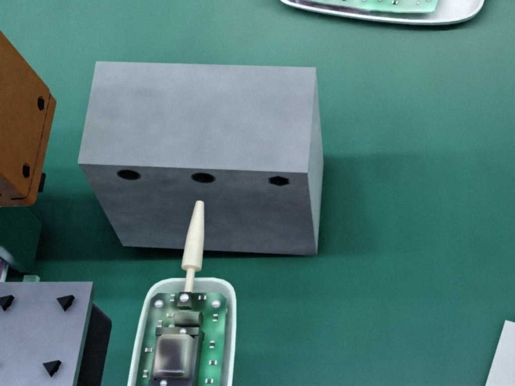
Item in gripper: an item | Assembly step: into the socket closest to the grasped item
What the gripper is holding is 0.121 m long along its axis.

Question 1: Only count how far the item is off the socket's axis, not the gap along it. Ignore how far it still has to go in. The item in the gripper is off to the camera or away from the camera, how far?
To the camera, 2.0 mm.
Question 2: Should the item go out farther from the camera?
Yes
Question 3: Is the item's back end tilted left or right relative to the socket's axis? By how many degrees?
0°
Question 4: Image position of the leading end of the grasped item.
[199, 202]
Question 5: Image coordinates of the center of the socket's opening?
[203, 177]
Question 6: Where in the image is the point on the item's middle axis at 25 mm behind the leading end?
[191, 269]
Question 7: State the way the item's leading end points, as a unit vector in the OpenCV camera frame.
[0.10, -0.90, 0.42]
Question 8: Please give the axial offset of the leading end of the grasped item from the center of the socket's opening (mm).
10.3
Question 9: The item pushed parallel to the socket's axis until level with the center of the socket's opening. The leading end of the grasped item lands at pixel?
[203, 175]
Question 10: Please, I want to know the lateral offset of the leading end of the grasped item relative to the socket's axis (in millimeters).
2.0
